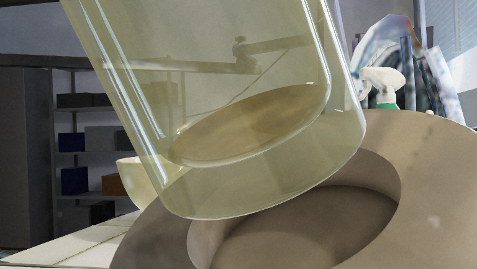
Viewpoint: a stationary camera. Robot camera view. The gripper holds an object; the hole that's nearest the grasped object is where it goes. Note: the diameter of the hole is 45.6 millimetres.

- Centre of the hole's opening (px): [287, 203]
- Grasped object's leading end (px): [262, 160]
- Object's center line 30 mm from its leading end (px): [206, 23]
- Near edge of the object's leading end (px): [280, 208]
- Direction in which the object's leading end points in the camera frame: [0.37, 0.88, 0.31]
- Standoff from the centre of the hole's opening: 9.4 mm
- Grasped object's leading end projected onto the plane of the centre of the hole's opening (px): [277, 196]

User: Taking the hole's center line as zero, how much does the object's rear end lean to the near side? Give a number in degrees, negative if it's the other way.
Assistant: -4

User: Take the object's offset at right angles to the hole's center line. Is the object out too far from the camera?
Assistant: Yes
